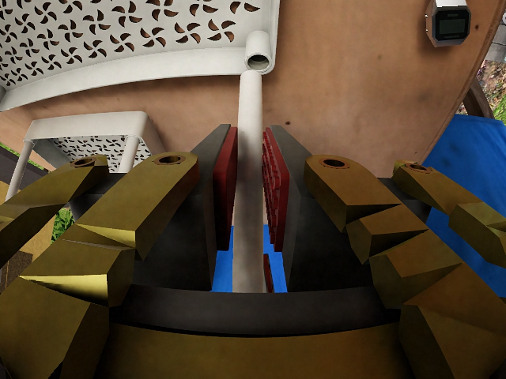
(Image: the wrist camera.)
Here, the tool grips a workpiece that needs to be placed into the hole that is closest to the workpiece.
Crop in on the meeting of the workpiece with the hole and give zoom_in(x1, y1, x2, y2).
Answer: zoom_in(210, 30, 310, 130)
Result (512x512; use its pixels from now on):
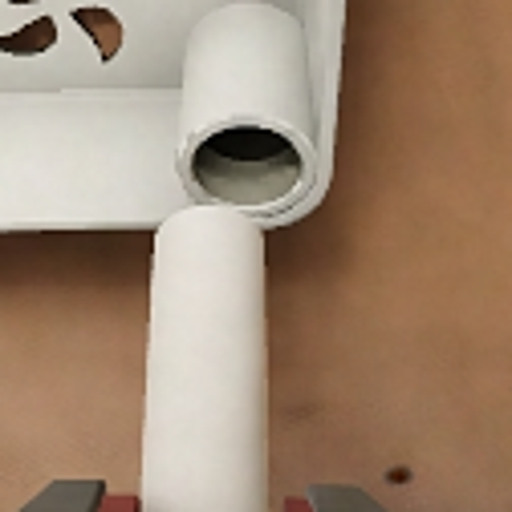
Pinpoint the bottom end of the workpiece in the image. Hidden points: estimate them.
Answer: (209, 243)
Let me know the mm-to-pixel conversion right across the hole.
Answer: 8.8
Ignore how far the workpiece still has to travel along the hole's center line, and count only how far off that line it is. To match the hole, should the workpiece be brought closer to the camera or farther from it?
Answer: Closer
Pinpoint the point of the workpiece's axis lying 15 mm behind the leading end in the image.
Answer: (207, 337)
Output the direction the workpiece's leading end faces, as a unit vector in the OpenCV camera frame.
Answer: [0.01, -0.93, 0.36]
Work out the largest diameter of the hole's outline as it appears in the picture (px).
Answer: 109
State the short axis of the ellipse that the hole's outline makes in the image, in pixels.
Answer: 79
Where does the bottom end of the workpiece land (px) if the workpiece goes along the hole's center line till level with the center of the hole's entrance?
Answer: (211, 193)
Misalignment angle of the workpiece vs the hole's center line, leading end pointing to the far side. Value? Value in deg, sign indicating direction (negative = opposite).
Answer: +0.3
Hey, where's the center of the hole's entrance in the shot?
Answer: (247, 169)
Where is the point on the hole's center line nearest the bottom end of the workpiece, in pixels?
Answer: (246, 218)
